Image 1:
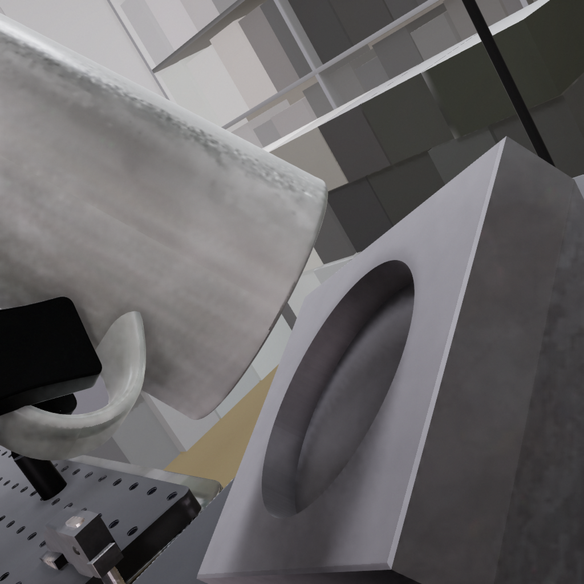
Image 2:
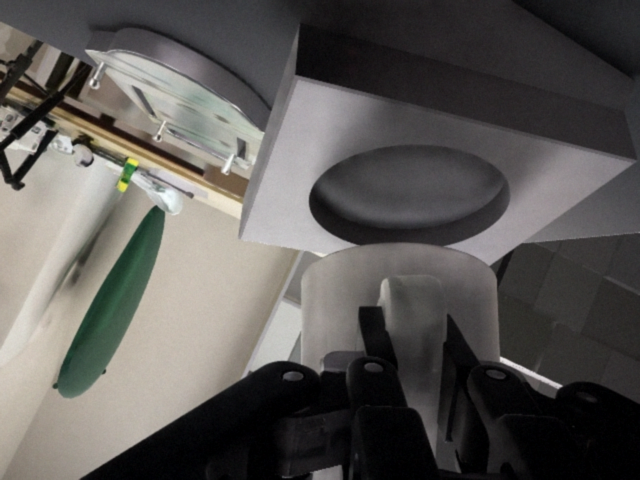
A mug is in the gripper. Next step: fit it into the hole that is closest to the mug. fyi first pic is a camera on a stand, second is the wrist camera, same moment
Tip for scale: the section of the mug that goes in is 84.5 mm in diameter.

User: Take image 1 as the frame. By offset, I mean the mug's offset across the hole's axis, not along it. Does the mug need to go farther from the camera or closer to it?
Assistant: Closer to the camera, by 6.7 mm.
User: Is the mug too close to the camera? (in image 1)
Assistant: No.
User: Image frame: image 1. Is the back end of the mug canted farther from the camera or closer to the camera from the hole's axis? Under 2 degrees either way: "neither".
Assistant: neither
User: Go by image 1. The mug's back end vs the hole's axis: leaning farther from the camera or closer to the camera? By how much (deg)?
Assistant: 0 degrees
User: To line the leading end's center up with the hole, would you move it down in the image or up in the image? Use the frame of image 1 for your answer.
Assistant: Down
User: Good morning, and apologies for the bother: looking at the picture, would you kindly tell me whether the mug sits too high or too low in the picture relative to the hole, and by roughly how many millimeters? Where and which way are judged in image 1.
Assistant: Too high, by 12.5 mm
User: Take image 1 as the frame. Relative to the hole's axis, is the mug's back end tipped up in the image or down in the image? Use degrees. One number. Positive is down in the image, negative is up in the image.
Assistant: -1
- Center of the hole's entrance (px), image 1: (331, 383)
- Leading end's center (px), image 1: (258, 299)
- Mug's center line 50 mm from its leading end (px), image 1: (114, 220)
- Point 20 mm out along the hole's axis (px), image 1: (277, 354)
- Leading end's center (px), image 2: (396, 284)
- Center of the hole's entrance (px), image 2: (406, 206)
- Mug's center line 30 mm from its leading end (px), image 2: (397, 351)
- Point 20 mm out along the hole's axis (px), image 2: (407, 246)
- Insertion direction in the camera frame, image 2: [0.05, -0.88, 0.46]
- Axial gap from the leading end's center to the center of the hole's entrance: 32.1 mm
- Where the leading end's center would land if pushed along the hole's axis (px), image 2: (395, 221)
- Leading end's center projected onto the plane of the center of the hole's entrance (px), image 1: (344, 345)
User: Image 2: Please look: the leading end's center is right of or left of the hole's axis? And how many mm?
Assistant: Left, 5.4 mm
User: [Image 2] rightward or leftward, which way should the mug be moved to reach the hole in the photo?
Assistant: rightward
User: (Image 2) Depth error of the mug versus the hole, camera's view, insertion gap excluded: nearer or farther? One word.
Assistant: farther
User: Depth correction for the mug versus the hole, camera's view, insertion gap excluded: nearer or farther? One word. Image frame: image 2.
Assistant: nearer
